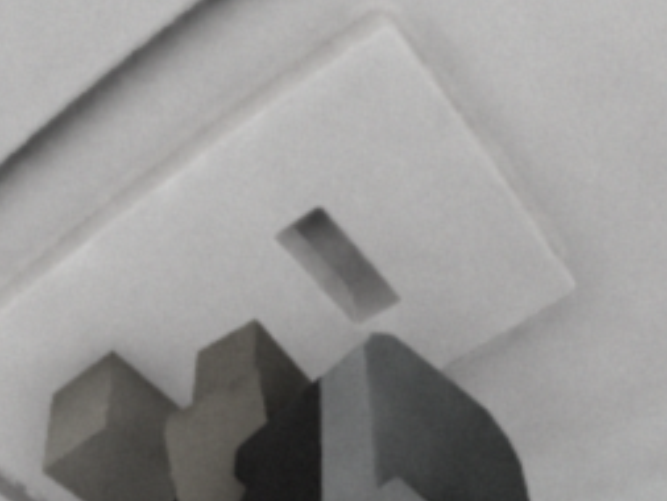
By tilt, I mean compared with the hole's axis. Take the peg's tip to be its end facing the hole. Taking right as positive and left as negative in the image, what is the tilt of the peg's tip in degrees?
4.0°

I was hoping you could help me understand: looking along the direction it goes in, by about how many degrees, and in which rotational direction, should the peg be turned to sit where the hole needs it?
2.6° counterclockwise

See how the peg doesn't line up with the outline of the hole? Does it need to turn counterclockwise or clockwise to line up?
counterclockwise

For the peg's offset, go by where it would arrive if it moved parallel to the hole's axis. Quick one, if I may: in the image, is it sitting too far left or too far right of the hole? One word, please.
left

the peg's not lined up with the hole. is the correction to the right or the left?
to the right

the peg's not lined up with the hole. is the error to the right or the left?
to the left

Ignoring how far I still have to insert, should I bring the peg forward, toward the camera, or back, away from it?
I should bring it back.
